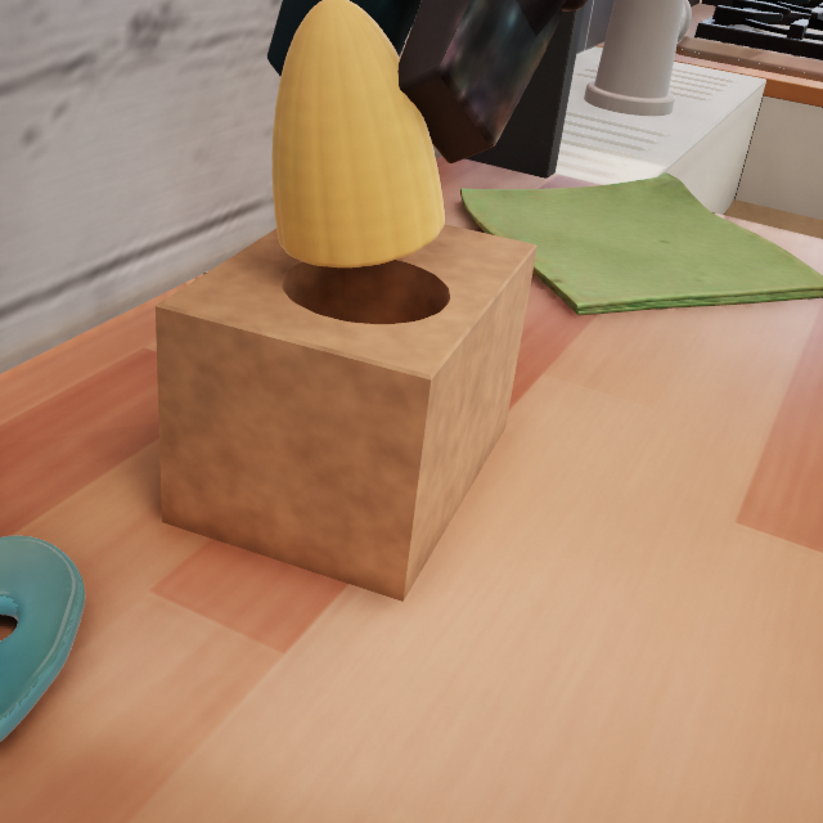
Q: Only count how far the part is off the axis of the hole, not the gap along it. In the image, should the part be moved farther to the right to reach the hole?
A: Yes
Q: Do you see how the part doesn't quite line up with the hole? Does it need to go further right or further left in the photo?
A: It needs to go further right.
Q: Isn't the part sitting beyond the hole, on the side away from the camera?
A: Yes
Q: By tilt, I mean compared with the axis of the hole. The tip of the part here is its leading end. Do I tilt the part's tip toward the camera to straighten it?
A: Yes.
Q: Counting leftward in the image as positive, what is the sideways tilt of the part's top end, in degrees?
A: 11°
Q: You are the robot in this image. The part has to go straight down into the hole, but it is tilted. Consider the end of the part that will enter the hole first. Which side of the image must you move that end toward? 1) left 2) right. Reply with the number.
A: 1
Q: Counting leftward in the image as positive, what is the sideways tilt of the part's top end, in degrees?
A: 11°
